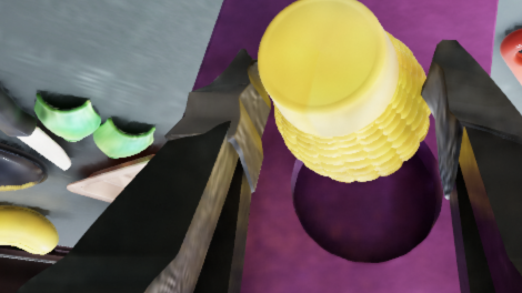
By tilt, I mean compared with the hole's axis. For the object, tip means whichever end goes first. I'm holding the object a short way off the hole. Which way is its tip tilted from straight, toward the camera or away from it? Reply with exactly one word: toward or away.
away
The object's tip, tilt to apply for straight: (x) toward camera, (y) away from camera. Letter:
x
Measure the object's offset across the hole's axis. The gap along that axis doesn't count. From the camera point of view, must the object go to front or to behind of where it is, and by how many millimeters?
To front, 14.2 mm
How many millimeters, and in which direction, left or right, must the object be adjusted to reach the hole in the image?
5.2 mm, right
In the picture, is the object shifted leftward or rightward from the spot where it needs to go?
It's shifted leftward.
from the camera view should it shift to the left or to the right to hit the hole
to the right
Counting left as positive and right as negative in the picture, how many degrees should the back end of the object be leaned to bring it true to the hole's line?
-12°
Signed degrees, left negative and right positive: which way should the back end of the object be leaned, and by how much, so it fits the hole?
+12°
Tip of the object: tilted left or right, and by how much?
Right by 12°
